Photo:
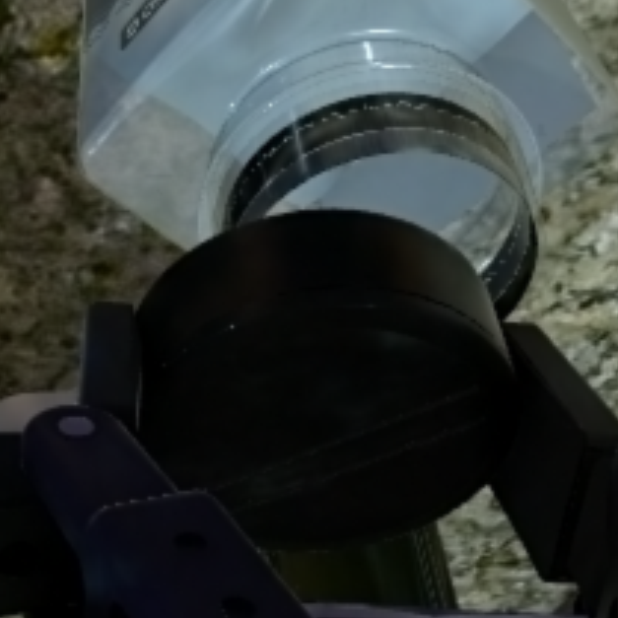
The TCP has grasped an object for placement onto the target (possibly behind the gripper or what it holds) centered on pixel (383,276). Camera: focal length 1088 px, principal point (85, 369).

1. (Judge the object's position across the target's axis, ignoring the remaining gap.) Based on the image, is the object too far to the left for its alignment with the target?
Yes

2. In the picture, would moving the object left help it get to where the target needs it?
No

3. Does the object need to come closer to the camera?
Yes.

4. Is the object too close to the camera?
No.
